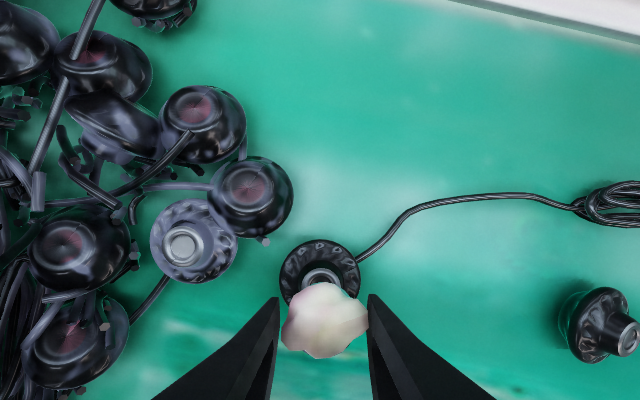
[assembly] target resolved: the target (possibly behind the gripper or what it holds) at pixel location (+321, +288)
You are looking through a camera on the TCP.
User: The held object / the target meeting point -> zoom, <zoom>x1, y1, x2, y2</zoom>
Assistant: <zoom>260, 220, 400, 360</zoom>
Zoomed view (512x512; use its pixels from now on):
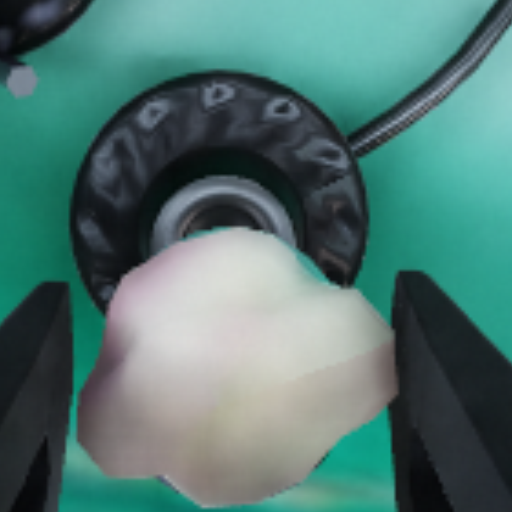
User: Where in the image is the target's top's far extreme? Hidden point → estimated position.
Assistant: (231, 322)
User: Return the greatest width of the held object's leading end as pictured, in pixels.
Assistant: 240
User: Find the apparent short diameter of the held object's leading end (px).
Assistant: 234
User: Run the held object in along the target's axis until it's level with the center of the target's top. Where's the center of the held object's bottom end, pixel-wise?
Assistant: (223, 281)
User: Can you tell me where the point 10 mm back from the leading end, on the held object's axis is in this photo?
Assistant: (228, 383)
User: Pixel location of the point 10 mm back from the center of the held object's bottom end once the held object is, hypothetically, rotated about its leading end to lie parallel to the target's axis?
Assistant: (235, 389)
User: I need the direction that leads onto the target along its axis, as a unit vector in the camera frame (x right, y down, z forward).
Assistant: [-0.03, -0.02, 1.00]
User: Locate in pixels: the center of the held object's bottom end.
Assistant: (230, 346)
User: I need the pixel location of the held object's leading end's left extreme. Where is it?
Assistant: (113, 359)
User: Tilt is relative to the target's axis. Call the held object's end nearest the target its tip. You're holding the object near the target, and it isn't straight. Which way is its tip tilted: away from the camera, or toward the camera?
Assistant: away
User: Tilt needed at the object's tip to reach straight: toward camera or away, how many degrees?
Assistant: Toward, 4°
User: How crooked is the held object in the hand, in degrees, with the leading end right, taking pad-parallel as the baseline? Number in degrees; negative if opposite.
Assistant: +1
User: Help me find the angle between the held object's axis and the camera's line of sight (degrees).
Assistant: 19
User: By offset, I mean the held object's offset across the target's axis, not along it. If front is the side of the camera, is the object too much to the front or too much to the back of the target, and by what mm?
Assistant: Too much to the back, 4.0 mm.
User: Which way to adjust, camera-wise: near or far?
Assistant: Near.
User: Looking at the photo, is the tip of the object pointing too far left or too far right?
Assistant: It's pointing too far right.
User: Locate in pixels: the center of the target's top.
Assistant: (223, 248)
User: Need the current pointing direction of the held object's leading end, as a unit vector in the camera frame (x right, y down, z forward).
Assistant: [0.03, 0.04, 1.00]
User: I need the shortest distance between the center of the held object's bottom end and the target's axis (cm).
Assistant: 0.40
